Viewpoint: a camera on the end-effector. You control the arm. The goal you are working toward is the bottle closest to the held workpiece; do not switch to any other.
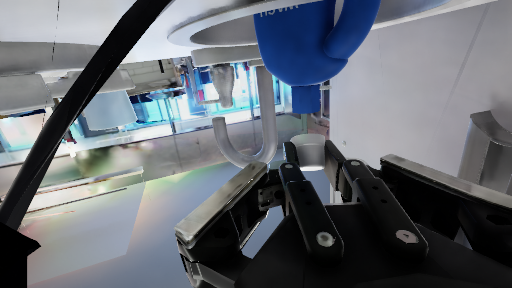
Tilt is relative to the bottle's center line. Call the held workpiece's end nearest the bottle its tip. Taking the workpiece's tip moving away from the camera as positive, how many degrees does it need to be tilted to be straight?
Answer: -36.3°
